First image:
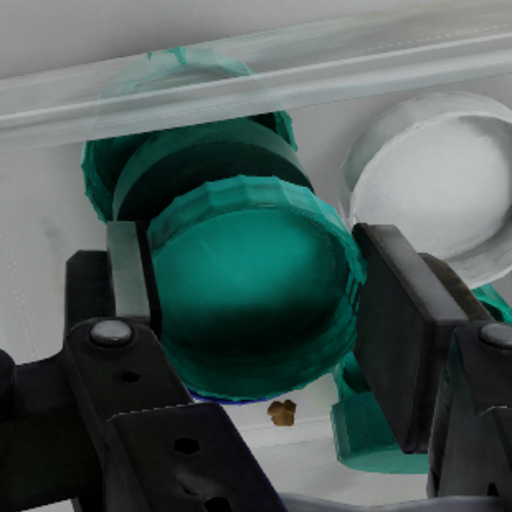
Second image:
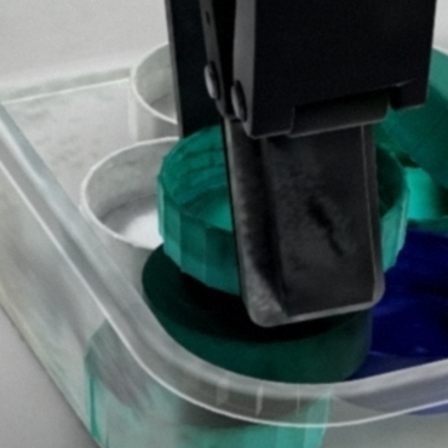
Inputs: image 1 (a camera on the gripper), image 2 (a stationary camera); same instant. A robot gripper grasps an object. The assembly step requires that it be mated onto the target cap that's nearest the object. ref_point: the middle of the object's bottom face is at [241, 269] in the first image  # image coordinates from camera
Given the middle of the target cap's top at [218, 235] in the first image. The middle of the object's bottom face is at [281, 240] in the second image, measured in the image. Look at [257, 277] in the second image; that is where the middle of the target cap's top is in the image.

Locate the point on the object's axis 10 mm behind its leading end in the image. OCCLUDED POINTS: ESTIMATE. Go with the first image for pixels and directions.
[249, 301]
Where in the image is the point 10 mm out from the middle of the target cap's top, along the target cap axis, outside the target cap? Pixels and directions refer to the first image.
[224, 264]
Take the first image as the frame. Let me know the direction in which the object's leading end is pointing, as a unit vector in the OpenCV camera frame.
[0.01, -0.47, 0.88]
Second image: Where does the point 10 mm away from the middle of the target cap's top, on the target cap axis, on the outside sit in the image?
[259, 225]
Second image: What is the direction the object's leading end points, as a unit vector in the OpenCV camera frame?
[-0.05, 0.88, 0.47]
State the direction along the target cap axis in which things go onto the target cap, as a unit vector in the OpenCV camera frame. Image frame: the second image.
[-0.04, 0.88, 0.48]
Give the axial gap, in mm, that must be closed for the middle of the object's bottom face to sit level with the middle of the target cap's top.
4.1 mm
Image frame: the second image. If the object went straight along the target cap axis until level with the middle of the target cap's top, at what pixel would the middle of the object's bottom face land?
[280, 261]
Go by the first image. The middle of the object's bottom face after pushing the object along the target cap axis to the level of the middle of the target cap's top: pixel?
[237, 258]
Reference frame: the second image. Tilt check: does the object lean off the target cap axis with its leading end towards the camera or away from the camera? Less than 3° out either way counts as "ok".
ok
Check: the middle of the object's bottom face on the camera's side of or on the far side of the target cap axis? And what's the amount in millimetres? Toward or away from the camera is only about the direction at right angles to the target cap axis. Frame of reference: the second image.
Far side, 5.1 mm
